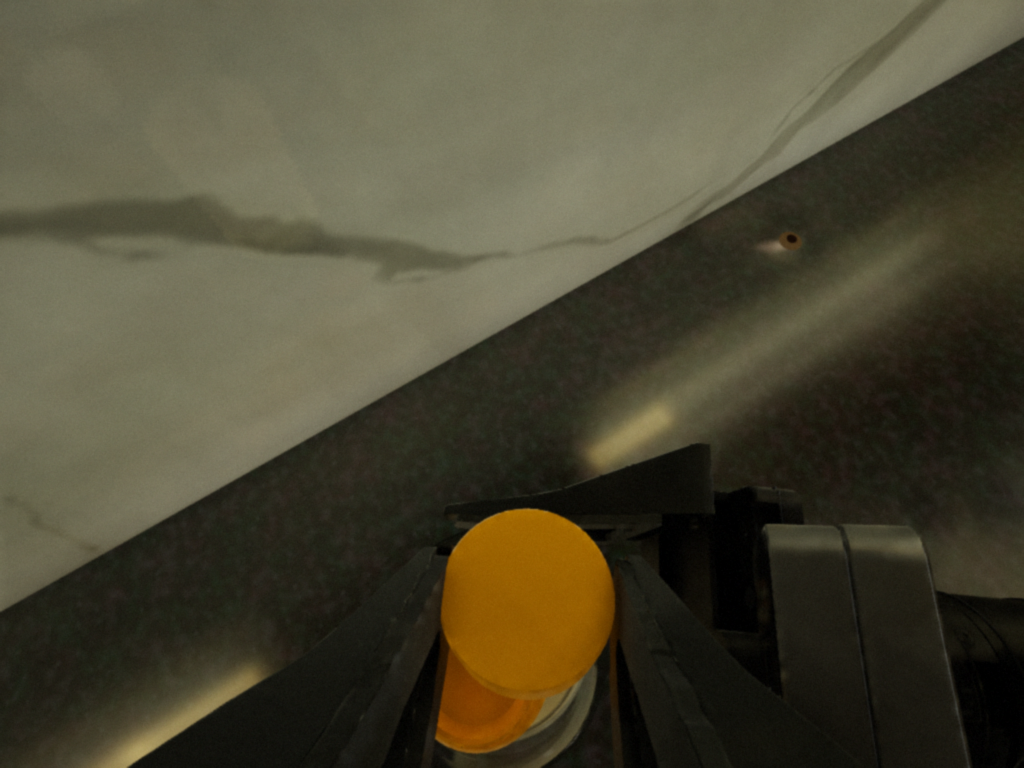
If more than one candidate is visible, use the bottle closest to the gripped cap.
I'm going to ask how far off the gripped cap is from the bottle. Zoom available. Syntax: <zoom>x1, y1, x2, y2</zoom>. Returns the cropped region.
<zoom>310, 308, 770, 768</zoom>
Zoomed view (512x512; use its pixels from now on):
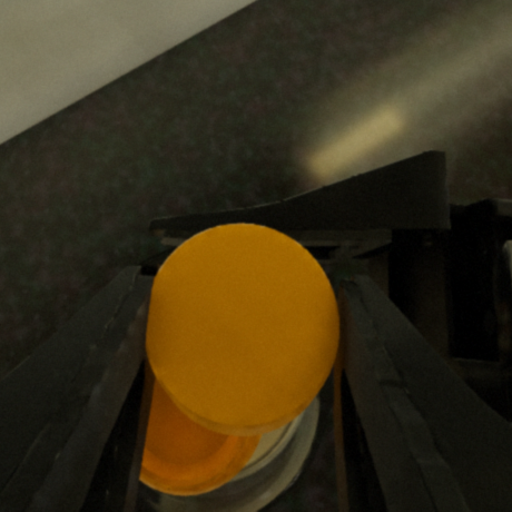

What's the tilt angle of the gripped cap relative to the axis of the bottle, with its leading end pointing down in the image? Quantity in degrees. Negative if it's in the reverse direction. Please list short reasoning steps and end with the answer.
Leading end at [241, 332]
10 mm back along its center line: [240, 319]
If it were straight, that would be at [242, 332]
The difference has a component of 12.9 px up in the image
At about 7.29 px/mm, that's 12.9 / 7.29 = 1.8 mm
Its back end leans asin(1.8 / 10) = 10° that way, so its leading end points down in the image
Answer: +10

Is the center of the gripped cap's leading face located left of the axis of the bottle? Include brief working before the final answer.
Leading end at [241, 332], bottle at [181, 407]
Gap along the axis ≈ 14.5 mm
Pushed straight on, it lands at [239, 333]
Its miss has a component of 57.4 px right
Scale that way ≈ 5.53 px/mm
Offset = 57.4 / 5.53 = 10.4 mm
Answer: No

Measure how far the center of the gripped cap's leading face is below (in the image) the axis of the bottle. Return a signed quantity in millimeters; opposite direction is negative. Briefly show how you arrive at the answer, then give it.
Leading end at [241, 332], bottle at [181, 407]
Gap along the axis ≈ 14.5 mm
Pushed straight on, it lands at [239, 333]
Its miss has a component of 74.6 px up in the image
Scale that way ≈ 6.11 px/mm
Offset = 74.6 / 6.11 = 12.2 mm
Answer: -12.2

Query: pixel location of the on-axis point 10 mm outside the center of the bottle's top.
[177, 414]

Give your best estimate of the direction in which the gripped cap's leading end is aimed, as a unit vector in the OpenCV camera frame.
[0.03, 0.54, 0.84]

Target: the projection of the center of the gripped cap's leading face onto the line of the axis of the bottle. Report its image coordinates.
[175, 418]
